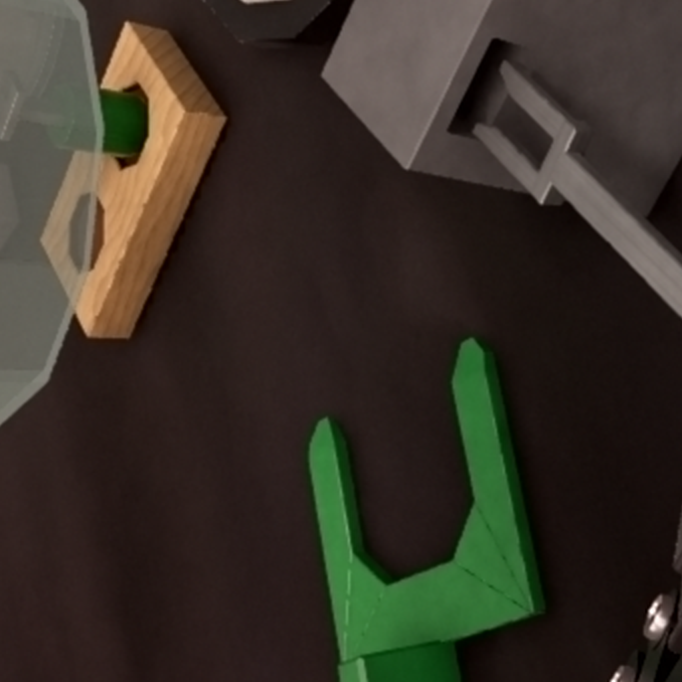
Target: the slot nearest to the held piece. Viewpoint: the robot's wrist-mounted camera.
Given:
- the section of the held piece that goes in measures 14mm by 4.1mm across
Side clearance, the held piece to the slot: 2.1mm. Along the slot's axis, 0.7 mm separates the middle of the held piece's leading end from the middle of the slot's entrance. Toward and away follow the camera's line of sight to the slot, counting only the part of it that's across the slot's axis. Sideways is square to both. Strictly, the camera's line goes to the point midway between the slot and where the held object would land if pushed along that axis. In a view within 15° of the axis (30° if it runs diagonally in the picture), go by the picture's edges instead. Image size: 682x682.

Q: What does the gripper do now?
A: Roll the held piece 5° clockwise, as seen from its tail end. Shift the held piece 1.9 mm toward the viewer. Then guide it straight in.
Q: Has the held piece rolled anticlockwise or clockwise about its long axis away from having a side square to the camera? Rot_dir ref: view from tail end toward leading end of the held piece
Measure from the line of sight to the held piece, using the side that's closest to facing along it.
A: Anticlockwise
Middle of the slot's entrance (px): [488, 90]
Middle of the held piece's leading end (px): [496, 97]
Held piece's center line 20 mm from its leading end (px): [560, 161]
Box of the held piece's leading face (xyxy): [471, 58, 522, 135]
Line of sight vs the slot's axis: 43°
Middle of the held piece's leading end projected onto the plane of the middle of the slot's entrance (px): [494, 95]
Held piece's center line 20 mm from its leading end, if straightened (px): [561, 159]
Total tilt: 1°
